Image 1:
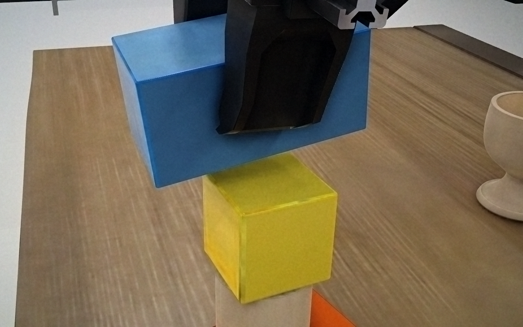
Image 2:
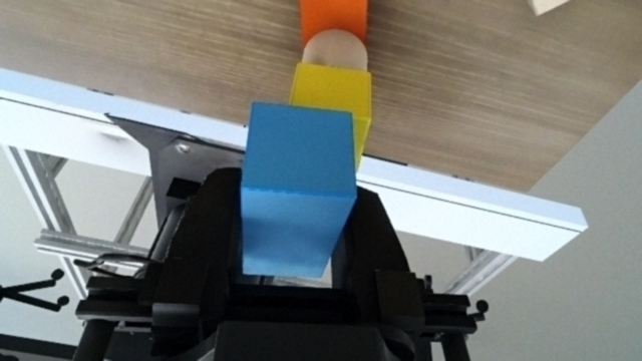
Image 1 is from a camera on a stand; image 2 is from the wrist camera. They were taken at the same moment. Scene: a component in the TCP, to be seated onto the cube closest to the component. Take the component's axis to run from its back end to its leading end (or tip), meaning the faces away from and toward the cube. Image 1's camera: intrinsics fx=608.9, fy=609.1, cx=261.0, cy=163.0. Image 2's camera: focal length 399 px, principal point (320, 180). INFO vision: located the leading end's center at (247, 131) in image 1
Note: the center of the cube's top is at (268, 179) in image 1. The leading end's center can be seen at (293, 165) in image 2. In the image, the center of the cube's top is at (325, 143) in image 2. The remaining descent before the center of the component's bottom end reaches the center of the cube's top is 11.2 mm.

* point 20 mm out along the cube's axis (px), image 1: (270, 113)
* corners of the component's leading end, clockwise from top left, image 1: (130, 133), (319, 85), (367, 129), (156, 189)
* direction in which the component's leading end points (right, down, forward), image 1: [0.06, 0.82, 0.57]
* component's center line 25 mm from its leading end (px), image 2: (291, 229)
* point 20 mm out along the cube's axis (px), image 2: (320, 184)
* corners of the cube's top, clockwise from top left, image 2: (286, 106), (372, 117), (358, 175), (284, 166)
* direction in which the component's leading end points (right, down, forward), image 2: [0.00, -0.84, 0.55]
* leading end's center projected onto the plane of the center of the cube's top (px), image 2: (297, 144)
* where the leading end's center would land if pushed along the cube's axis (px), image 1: (246, 166)
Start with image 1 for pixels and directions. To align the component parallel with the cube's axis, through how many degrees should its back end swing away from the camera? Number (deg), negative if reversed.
8
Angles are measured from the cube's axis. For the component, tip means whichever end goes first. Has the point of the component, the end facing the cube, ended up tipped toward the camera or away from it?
Away from it
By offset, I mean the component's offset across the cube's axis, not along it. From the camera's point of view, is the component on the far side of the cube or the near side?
The far side
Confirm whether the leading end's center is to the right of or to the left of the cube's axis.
left
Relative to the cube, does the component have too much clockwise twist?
Yes.
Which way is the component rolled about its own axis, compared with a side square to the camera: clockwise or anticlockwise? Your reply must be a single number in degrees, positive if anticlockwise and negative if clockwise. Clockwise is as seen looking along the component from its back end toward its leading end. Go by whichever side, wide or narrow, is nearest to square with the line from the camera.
19
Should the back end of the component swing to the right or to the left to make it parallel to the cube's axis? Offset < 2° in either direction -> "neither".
right
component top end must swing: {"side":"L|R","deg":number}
{"side":"R","deg":5}
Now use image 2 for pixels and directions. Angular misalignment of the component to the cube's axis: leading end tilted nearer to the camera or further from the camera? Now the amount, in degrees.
nearer, 8°
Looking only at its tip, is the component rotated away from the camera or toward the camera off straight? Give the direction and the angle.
Toward the camera, 8°
